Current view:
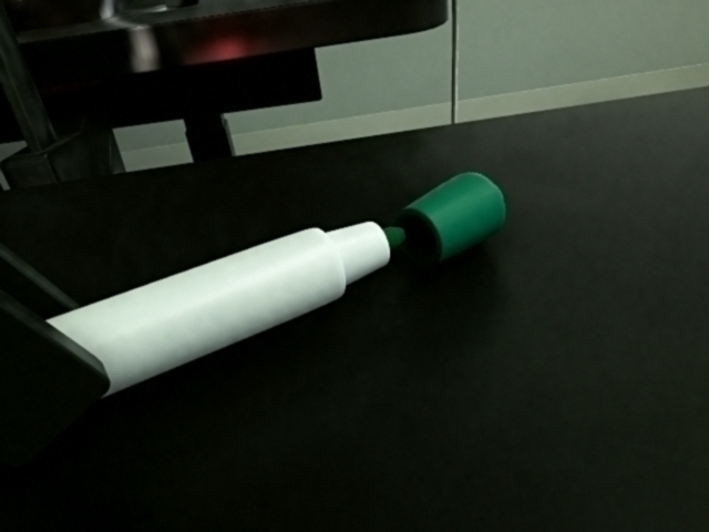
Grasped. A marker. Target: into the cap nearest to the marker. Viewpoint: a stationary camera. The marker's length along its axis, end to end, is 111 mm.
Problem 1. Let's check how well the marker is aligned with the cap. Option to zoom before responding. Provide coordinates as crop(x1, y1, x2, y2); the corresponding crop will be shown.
crop(250, 140, 510, 400)
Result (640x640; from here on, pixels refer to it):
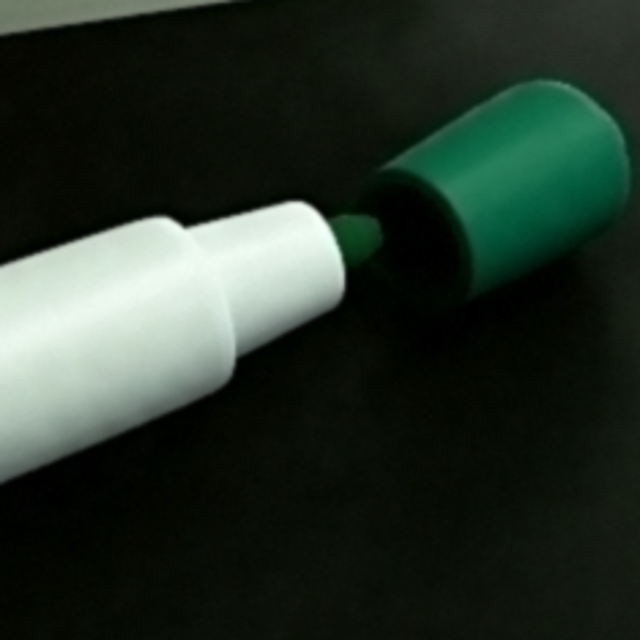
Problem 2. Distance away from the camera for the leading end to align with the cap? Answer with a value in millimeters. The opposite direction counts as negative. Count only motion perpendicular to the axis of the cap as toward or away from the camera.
-0.7
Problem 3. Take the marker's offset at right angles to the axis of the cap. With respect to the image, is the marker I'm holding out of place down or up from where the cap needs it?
up
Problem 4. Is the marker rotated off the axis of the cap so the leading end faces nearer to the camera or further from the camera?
Nearer
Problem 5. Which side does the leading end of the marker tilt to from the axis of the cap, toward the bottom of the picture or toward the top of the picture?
Down
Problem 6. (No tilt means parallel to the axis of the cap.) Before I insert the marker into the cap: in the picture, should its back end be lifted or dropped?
Dropped
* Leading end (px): (375,231)
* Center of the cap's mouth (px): (410,242)
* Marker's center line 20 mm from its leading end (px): (198,298)
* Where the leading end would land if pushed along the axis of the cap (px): (393,220)
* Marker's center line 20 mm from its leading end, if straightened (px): (218,317)
